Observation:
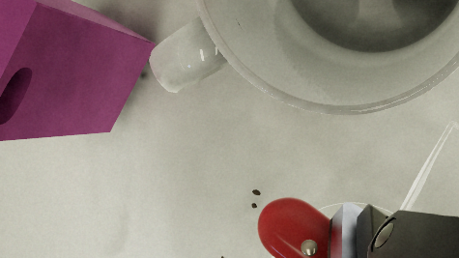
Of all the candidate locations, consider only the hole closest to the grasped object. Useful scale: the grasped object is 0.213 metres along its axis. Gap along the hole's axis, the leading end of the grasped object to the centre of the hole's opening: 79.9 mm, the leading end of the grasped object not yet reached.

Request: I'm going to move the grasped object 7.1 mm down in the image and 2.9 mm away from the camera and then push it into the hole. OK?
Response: No. Tilt the grasped object's back end 7 degrees up in the image and 2 degrees away from the camera, pivoting on its leading end. Then make that move, and push it straight in.
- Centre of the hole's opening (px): (12, 96)
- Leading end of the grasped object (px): (262, 209)
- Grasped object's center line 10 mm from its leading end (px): (291, 229)
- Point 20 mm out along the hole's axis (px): (72, 129)
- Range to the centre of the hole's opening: 19.8 cm
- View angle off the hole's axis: 64 degrees
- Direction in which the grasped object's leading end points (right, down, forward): [-0.81, -0.58, 0.08]
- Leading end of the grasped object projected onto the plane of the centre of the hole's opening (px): (22, 73)
